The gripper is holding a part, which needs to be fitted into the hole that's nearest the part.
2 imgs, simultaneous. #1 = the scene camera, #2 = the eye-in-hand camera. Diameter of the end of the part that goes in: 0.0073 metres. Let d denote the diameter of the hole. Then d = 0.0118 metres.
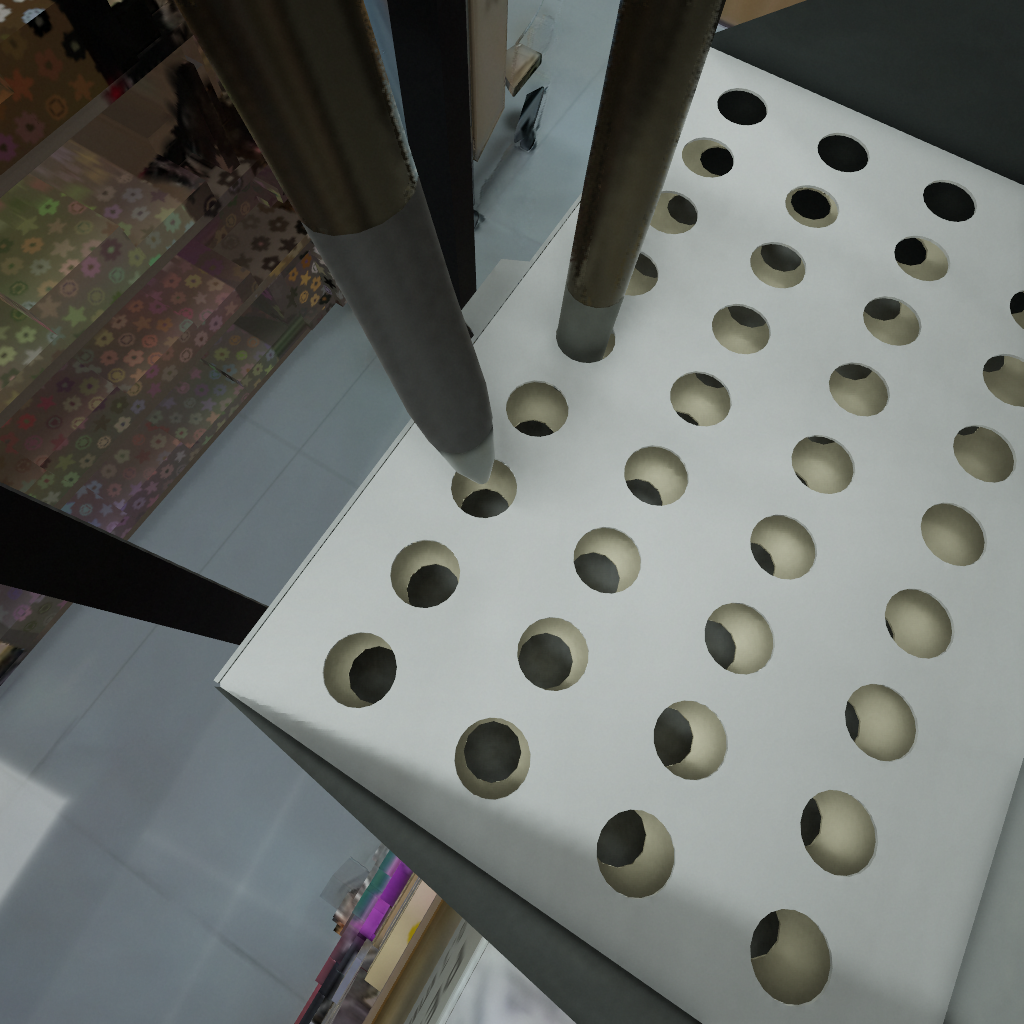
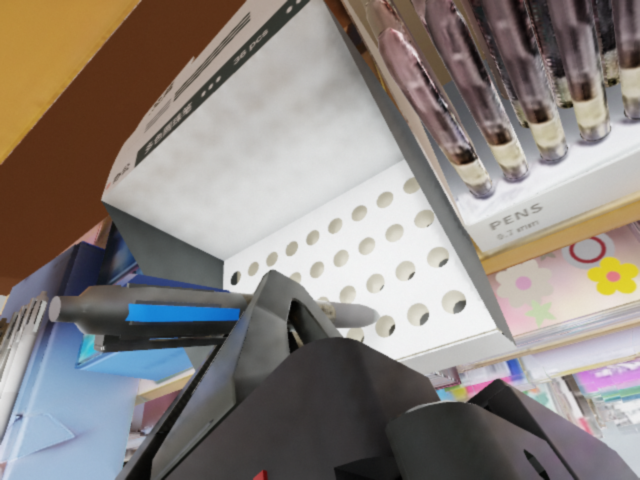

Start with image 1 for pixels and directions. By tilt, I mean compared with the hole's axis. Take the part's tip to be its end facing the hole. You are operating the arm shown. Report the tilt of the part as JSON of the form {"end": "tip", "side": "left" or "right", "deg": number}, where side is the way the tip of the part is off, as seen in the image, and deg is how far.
{"end": "tip", "side": "right", "deg": 11.4}
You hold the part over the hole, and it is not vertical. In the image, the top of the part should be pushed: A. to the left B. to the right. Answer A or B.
B
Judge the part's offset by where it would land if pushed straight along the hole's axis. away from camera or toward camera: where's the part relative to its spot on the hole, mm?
toward camera, 2.9 mm
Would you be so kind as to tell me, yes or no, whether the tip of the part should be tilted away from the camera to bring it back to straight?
Yes
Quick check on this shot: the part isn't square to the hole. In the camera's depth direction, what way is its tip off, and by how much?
Toward the camera, 9.0°
